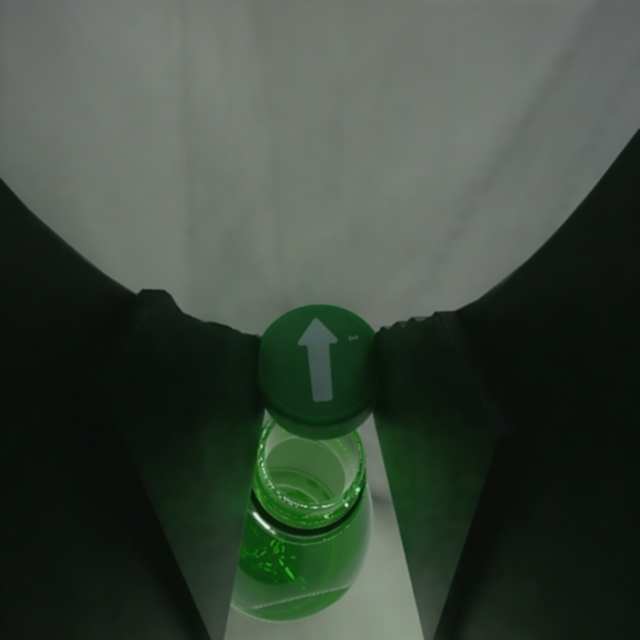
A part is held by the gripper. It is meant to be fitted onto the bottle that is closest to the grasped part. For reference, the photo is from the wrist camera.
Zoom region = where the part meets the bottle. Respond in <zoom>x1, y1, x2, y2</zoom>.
<zoom>110, 190, 480, 560</zoom>
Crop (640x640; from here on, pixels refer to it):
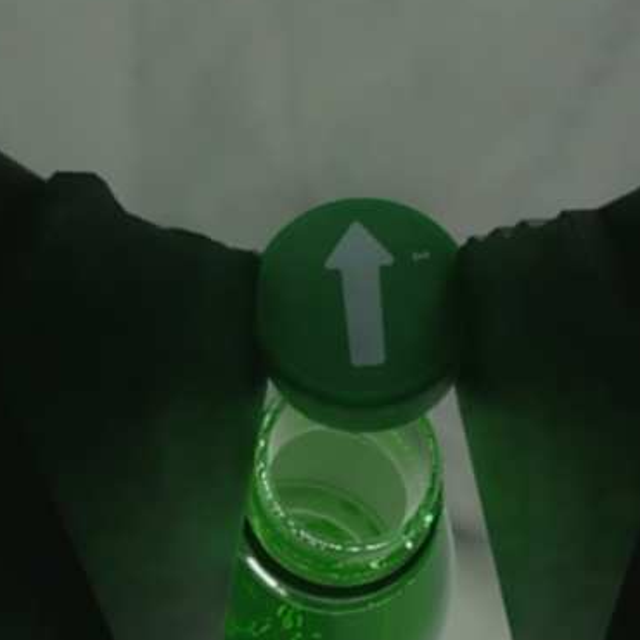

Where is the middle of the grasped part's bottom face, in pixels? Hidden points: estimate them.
x=363, y=327

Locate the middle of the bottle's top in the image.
x=350, y=454

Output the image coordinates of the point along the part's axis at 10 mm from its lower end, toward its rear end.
x=362, y=299

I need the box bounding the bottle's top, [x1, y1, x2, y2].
[256, 368, 442, 554]

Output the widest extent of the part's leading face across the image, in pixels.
210 px

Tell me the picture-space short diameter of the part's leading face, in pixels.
198 px

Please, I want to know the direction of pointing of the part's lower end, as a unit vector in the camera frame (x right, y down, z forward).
[0.01, 0.49, 0.87]

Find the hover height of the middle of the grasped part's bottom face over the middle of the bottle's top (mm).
4 mm

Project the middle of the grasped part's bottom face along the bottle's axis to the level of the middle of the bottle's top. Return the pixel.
x=359, y=339

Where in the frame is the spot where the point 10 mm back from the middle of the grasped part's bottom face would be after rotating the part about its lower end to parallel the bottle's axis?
x=374, y=291

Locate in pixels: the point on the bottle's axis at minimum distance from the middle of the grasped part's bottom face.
x=354, y=444

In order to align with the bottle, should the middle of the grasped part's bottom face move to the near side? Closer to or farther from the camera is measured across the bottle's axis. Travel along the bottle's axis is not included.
Yes

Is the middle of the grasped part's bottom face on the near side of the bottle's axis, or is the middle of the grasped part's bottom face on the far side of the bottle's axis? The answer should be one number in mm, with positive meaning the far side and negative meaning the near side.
17

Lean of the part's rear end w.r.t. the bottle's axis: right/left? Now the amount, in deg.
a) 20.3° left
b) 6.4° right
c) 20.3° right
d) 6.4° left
d

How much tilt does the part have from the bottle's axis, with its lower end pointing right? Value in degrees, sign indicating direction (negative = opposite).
6.4

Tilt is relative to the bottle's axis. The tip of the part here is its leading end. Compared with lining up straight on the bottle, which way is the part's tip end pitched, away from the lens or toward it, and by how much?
Away from the lens, 9.7°

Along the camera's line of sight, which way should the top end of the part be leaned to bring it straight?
Away from the camera
